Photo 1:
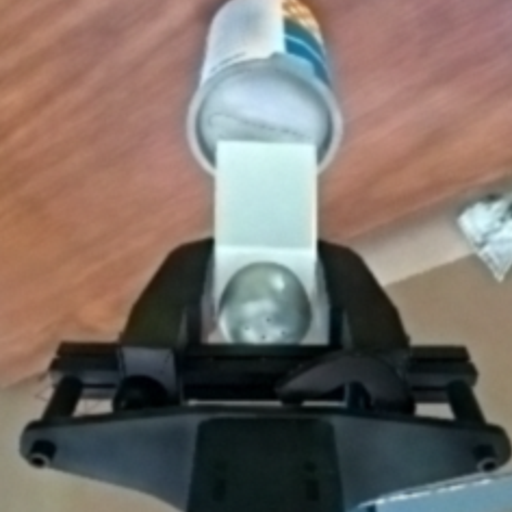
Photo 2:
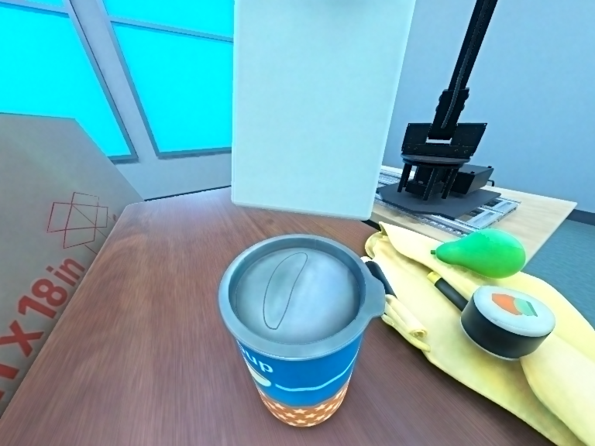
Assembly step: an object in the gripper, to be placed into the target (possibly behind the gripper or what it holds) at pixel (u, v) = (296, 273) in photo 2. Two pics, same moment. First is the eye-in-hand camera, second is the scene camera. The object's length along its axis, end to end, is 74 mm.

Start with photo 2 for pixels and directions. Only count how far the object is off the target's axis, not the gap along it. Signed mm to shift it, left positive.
3 mm

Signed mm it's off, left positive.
-3 mm

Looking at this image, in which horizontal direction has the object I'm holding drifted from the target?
To the right.

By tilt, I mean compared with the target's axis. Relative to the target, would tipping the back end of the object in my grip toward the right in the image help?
No

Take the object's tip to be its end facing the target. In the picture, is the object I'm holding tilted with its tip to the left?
Yes

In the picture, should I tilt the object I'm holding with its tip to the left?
No

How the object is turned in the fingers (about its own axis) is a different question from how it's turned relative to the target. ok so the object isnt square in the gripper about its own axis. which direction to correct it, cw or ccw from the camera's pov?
ccw
